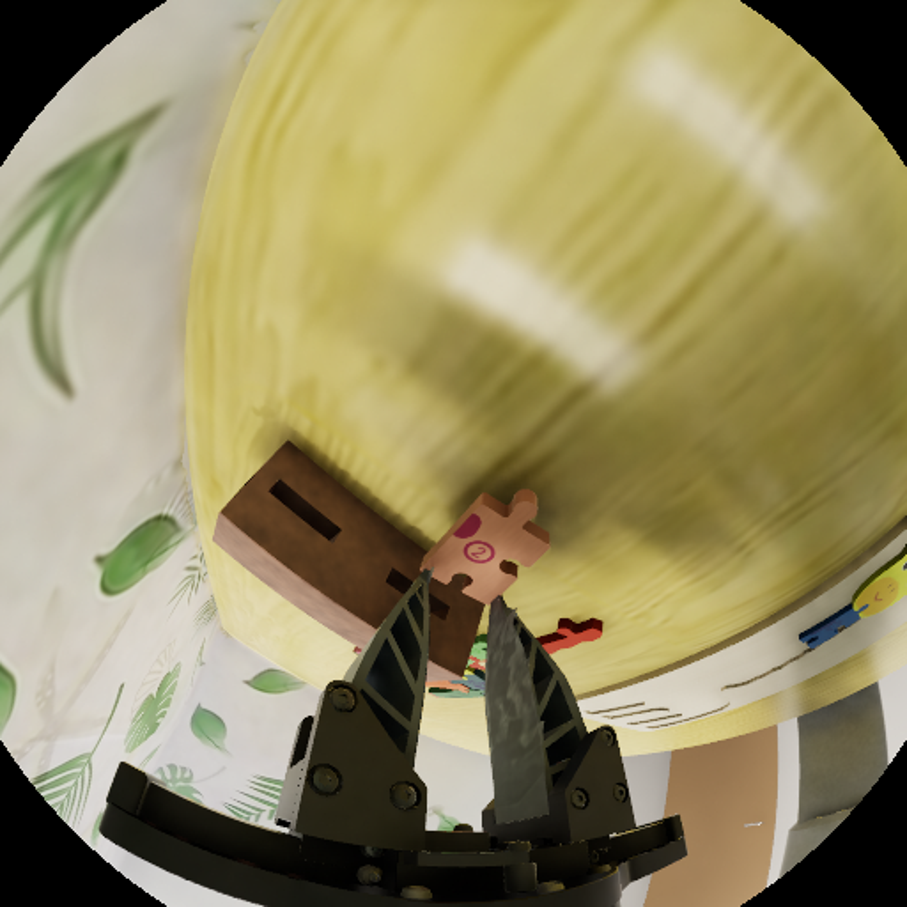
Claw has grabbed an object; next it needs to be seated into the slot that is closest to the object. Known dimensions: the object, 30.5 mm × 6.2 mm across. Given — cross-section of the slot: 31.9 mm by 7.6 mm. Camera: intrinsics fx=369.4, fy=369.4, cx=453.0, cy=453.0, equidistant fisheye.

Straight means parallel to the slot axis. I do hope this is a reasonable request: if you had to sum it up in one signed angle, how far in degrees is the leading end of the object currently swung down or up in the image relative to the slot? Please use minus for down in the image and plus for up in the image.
-14.3°

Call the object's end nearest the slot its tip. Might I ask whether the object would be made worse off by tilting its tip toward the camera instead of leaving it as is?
Yes

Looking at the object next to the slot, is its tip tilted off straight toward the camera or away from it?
Its tip is tilted off toward the camera.

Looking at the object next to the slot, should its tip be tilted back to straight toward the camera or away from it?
Its tip should be tilted back away from the camera.

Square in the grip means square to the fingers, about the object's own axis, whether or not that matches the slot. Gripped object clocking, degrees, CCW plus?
-6.3°
